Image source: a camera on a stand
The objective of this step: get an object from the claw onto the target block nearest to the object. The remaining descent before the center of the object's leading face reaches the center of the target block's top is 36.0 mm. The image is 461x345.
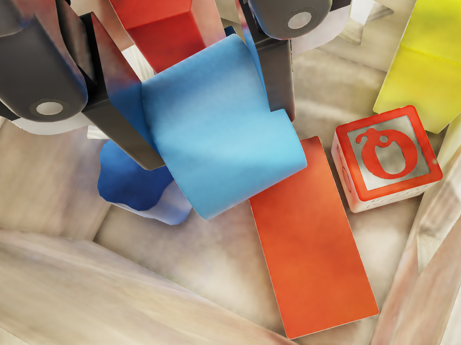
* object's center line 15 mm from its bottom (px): [210, 109]
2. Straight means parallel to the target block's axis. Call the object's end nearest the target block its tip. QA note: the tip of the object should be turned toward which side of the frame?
Right
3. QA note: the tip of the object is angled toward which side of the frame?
Left
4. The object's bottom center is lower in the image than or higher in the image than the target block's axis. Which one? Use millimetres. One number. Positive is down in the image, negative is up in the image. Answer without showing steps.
-24.9
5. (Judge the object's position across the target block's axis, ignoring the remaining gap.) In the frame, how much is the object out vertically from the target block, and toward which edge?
24.9 mm, toward the top edge
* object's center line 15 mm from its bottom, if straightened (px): [208, 105]
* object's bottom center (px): [220, 127]
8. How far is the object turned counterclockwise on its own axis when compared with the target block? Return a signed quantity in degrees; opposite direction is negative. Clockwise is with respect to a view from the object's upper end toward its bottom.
12.0
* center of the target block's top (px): [304, 231]
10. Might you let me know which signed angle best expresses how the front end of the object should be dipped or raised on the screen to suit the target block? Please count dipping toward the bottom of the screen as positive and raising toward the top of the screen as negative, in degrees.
+3.3°
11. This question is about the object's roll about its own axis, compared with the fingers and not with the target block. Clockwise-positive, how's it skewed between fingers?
-10.5°
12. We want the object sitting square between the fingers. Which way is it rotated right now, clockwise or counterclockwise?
Right now it's rotated counterclockwise, by 10.5°.
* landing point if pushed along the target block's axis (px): [239, 161]
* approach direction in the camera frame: [0.13, 0.27, 0.95]
